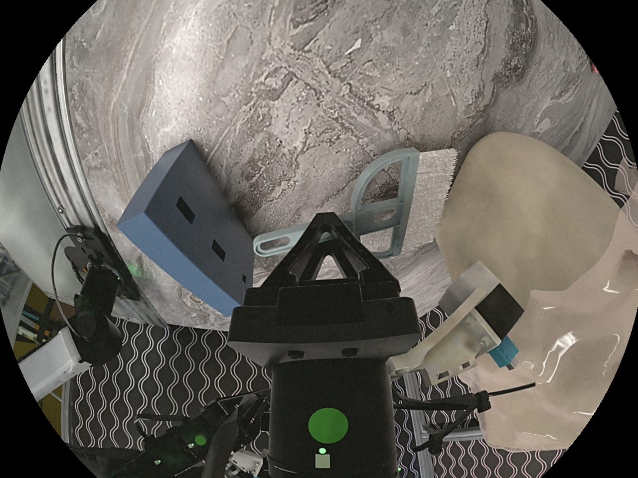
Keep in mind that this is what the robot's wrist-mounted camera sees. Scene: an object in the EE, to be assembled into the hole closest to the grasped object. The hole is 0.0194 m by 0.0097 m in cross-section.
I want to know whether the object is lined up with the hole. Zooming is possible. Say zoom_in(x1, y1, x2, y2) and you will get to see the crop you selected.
zoom_in(200, 220, 330, 350)
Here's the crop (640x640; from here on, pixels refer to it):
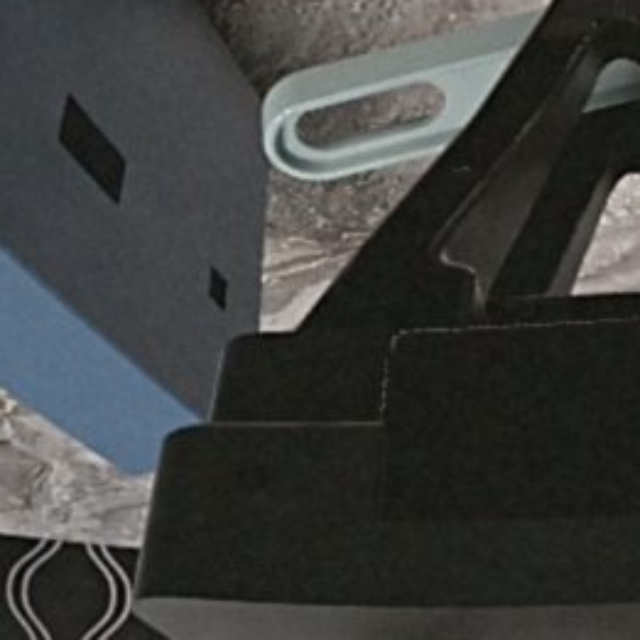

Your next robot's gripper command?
Tilt the object's tail end 8 degrees nearer to the camera, pivoting on its leading end. Turn it 4 degrees anticlockwise, as seen from its tail end. Shift the object 4.2 mm toward the top of the picture and 3.6 mm further from the camera. Then push it straight in.
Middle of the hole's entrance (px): (93, 151)
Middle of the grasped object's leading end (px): (266, 139)
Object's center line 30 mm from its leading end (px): (459, 90)
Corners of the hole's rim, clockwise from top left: (68, 91), (126, 160), (118, 208), (57, 139)
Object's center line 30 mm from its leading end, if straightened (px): (457, 97)
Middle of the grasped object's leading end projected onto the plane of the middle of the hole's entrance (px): (88, 179)
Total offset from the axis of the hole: 5.5 mm
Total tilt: 8 degrees
